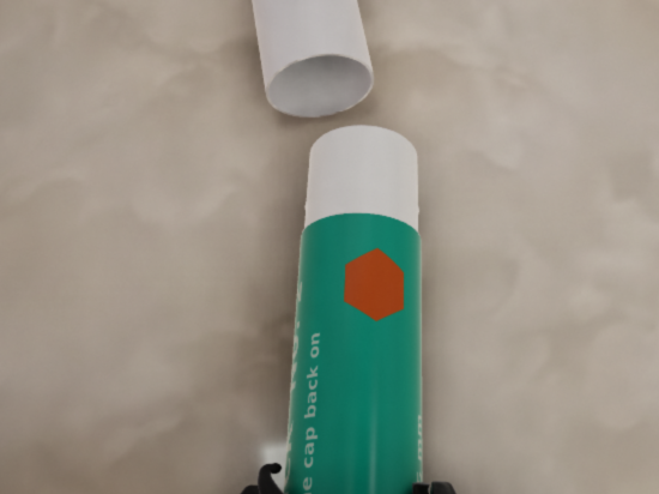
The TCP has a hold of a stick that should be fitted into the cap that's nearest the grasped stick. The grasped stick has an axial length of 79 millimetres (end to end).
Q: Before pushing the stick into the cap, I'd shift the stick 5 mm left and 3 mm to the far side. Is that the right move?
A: Not yet. Tilt the stick's back end 11.3 degrees right and 6.3 degrees to the far side, pivoting on its leading end. Then make that move, and push it straight in.

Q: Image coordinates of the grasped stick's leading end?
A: (363, 155)

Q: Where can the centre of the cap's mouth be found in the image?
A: (320, 87)

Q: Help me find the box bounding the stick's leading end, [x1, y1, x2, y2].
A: [310, 124, 417, 183]

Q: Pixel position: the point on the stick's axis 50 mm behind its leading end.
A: (354, 460)

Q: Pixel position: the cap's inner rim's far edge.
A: (326, 114)

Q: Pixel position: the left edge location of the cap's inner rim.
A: (269, 97)

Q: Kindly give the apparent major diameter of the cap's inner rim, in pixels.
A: 103 px

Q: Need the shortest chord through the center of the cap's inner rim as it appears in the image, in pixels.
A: 58 px

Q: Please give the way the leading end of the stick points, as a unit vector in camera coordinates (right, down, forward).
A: [0.02, -0.92, 0.39]

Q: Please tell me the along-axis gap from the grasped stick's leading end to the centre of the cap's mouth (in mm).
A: 16 mm

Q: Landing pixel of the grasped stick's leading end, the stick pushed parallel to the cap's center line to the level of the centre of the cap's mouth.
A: (346, 71)

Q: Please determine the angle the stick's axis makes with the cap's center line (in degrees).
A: 12.9 degrees
